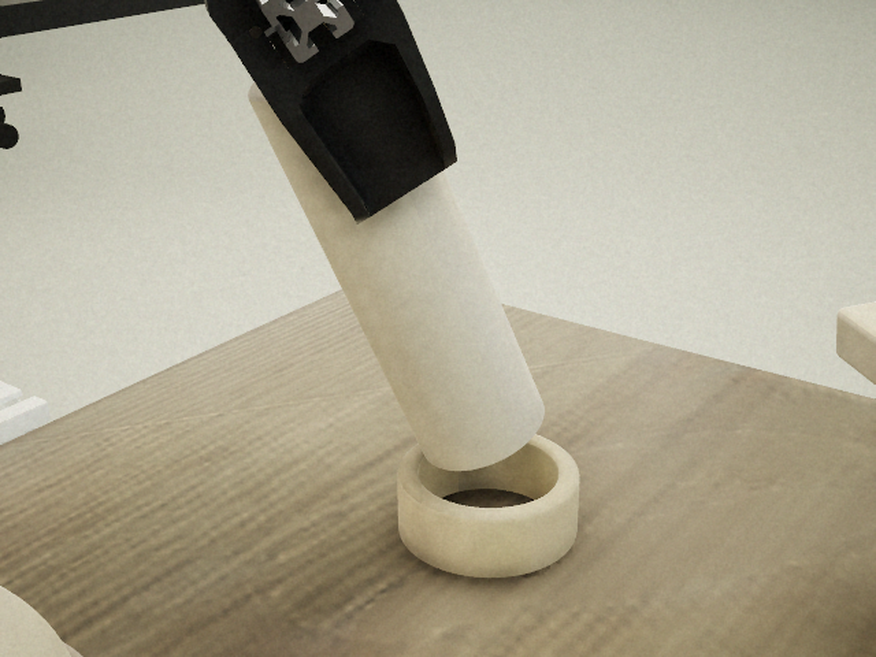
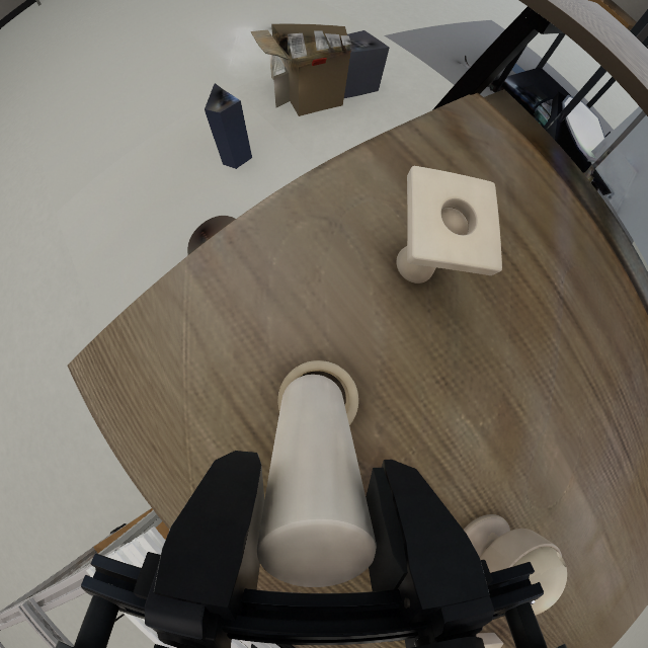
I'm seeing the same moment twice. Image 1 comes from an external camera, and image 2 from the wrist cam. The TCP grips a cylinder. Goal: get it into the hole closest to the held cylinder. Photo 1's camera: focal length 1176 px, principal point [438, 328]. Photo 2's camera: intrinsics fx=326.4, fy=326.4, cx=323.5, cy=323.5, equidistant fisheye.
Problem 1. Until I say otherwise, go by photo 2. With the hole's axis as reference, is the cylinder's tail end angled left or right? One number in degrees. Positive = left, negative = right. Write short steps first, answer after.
Leading end at [312, 402]
50 mm back along its center line: [316, 464]
If it were straight, that would be at [316, 412]
The difference has a component of 1.2 px right
At about 2.99 px/mm, that's 1.2 / 2.99 = 0.4 mm
Its tail end leans asin(0.4 / 50) = 0° that way
=> 0

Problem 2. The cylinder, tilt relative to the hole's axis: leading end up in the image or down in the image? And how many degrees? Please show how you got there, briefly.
Leading end at [312, 402]
50 mm back along its center line: [316, 464]
If it were straight, that would be at [316, 412]
The difference has a component of 53.7 px down in the image
At about 2.88 px/mm, that's 53.7 / 2.88 = 18.6 mm
Its tail end leans asin(18.6 / 50) = 22° that way, so its leading end points up in the image
=> Up, 22 degrees

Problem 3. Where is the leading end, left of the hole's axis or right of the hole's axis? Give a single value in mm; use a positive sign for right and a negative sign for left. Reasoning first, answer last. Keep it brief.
Leading end at [312, 402], hole at [318, 400]
Gap along the axis ≈ 8.6 mm
Pushed straight in, it lands at [312, 401]
Its miss has a component of 6.4 px left
Scale that way ≈ 1.97 px/mm
Offset = 6.4 / 1.97 = 3.2 mm
=> -3.2
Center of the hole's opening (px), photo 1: [488, 467]
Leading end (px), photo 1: [483, 427]
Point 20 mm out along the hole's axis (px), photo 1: [489, 389]
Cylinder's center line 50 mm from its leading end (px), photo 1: [400, 243]
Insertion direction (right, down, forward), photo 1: [0.00, 0.92, 0.40]
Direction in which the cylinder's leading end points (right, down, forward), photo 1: [0.36, 0.81, 0.47]
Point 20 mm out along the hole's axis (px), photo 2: [320, 403]
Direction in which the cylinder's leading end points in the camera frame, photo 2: [-0.06, -0.20, 0.98]
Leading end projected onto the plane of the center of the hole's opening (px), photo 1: [482, 461]
